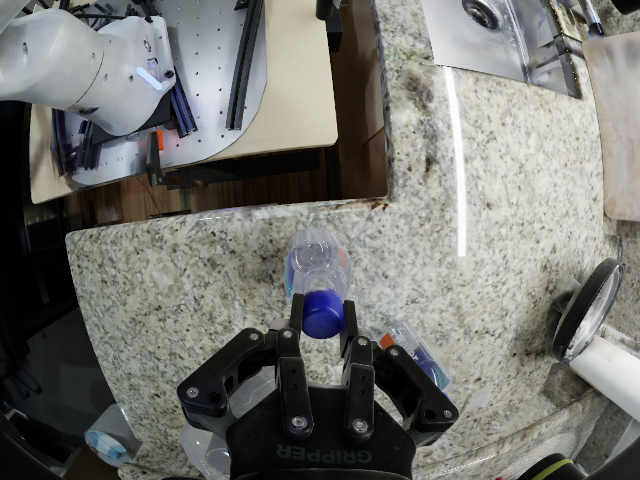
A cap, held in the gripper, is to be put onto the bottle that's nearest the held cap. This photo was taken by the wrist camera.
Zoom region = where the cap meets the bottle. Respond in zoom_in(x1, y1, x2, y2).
zoom_in(280, 240, 380, 340)
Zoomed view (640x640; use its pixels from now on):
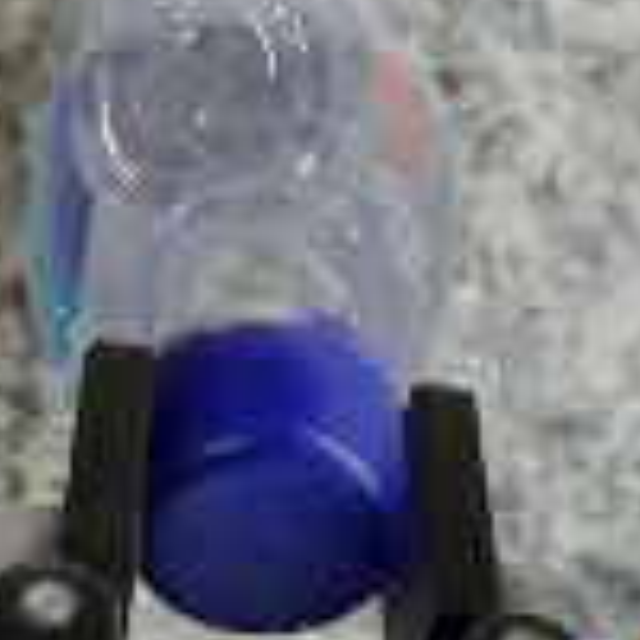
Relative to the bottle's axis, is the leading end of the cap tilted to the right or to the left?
right
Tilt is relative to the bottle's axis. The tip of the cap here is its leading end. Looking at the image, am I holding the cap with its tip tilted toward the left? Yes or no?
No
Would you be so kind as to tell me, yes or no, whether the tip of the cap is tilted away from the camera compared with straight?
No
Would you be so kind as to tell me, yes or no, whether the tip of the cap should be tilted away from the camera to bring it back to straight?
Yes
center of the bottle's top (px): (260, 354)
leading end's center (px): (264, 411)
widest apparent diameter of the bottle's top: 212 px
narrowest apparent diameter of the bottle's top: 195 px
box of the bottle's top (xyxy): [155, 255, 365, 450]
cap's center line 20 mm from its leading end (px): (264, 527)
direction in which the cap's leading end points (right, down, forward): [0.00, -0.42, 0.91]
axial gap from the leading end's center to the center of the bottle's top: 13 mm
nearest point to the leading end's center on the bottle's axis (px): (266, 393)
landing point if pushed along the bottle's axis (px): (259, 371)
